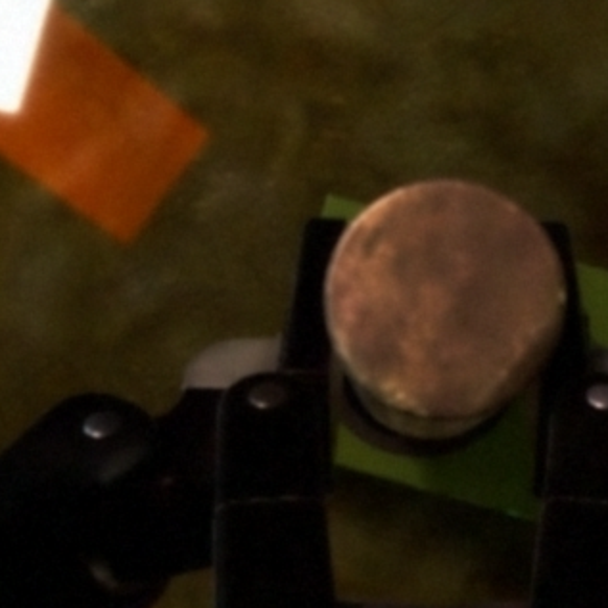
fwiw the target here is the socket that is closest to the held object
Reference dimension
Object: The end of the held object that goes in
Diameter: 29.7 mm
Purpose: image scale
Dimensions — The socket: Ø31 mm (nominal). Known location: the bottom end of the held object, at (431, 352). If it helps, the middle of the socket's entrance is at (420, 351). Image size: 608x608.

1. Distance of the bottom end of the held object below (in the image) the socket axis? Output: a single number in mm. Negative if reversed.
0
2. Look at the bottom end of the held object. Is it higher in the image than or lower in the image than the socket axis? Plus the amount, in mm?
0 mm
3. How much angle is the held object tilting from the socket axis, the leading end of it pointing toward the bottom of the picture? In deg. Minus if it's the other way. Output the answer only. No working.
0.5
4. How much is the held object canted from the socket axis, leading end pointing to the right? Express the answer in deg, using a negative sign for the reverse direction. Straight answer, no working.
-0.9
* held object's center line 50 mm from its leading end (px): (438, 320)
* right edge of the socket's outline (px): (508, 351)
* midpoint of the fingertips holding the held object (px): (438, 269)
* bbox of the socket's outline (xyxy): [332, 264, 508, 440]
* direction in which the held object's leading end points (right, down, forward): [-0.03, 0.23, 0.97]
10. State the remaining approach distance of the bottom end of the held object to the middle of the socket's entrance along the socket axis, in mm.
Hard to tell from nearly end-on: about 0 to 17 mm. A side view would help.
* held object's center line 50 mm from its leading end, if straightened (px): (432, 323)
